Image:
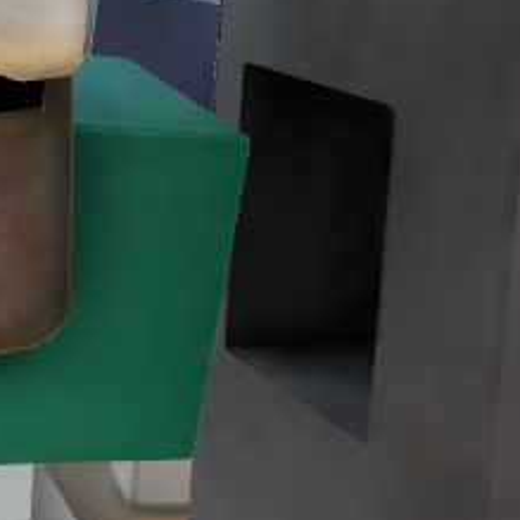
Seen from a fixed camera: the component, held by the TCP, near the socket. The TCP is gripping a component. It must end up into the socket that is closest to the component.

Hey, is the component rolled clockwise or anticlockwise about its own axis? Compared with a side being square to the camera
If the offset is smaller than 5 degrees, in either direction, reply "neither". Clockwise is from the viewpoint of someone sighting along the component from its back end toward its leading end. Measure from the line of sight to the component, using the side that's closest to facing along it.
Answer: Clockwise
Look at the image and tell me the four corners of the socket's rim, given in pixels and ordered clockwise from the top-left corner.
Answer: (243, 60), (395, 107), (367, 447), (223, 348)
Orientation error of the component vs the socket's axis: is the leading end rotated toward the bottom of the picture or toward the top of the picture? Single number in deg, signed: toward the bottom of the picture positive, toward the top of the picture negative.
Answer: 4
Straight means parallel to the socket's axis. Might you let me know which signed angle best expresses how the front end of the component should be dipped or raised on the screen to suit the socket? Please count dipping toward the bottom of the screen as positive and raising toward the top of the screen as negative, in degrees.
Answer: -4°
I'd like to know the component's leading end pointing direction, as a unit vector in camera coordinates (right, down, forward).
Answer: [0.89, 0.07, 0.45]
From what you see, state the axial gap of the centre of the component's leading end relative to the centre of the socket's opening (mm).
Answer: 15
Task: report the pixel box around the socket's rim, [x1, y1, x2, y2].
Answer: [223, 60, 395, 447]
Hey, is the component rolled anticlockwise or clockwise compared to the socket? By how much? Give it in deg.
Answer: 6 degrees clockwise
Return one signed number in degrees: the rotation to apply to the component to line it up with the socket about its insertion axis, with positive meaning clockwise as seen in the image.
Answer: -6
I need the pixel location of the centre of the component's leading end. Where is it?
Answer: (160, 246)
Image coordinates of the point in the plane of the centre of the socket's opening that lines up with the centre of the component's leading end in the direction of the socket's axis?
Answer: (301, 241)
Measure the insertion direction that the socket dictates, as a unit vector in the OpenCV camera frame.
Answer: [0.90, 0.00, 0.44]
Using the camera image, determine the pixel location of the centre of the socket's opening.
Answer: (301, 239)
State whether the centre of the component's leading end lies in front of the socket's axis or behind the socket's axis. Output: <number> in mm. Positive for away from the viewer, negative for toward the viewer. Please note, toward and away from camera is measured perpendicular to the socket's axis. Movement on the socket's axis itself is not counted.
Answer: 0
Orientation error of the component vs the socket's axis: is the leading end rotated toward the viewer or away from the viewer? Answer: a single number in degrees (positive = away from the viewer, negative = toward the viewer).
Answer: 1
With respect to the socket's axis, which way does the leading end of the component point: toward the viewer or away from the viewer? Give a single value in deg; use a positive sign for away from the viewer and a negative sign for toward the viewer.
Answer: 1
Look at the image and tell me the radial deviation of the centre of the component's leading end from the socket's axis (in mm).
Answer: 0
